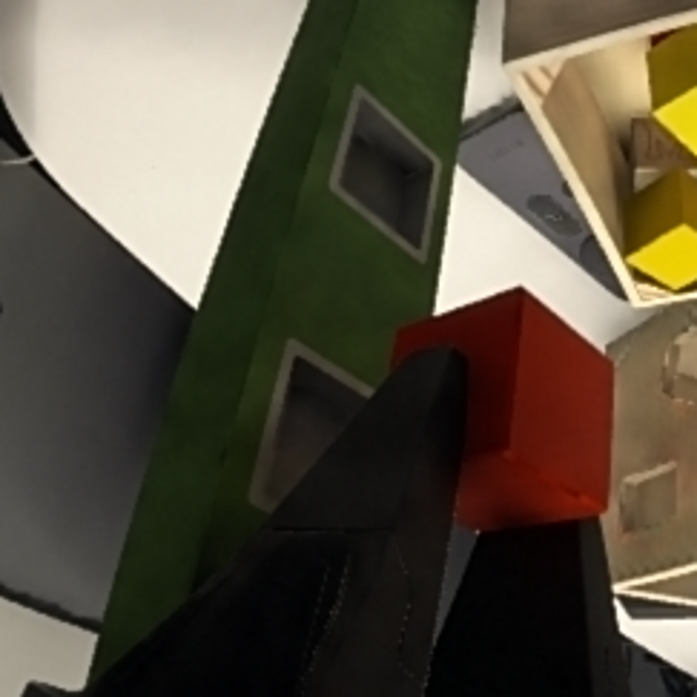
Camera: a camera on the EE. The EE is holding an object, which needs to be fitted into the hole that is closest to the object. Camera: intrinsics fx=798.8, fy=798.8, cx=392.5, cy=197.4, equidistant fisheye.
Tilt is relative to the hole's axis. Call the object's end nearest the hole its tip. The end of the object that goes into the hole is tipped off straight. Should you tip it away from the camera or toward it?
toward
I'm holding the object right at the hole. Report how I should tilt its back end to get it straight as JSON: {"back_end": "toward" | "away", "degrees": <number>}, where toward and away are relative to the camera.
{"back_end": "away", "degrees": 2}
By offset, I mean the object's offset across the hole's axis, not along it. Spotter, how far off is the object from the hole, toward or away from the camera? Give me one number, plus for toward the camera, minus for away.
+1.7 mm
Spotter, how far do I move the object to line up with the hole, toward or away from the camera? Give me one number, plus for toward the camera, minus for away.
-1.7 mm
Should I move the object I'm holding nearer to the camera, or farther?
I should move it farther.
